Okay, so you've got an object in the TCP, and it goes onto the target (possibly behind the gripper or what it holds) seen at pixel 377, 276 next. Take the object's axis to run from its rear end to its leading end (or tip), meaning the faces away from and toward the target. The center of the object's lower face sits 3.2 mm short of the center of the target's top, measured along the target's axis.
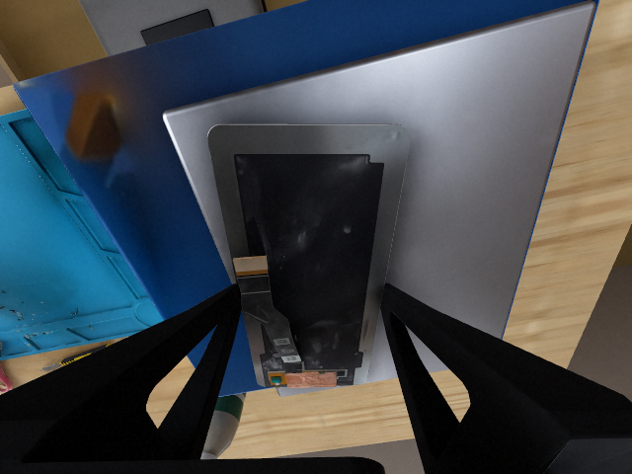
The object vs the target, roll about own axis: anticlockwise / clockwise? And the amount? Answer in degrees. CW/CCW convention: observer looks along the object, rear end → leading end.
10 degrees clockwise
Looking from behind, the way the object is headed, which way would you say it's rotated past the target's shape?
Clockwise.
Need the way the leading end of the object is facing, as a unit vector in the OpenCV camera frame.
[-0.02, -0.45, 0.89]
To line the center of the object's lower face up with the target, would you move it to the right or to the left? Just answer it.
Right
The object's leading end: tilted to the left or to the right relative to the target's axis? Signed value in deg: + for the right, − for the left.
1
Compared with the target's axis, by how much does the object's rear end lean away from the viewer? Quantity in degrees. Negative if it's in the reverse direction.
1
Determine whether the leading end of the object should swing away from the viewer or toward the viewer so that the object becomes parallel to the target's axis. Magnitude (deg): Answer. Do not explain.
1 degree away
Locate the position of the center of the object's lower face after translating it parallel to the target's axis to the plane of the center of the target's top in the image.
(311,290)
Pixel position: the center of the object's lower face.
(311,294)
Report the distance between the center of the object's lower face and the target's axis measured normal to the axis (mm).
36.0
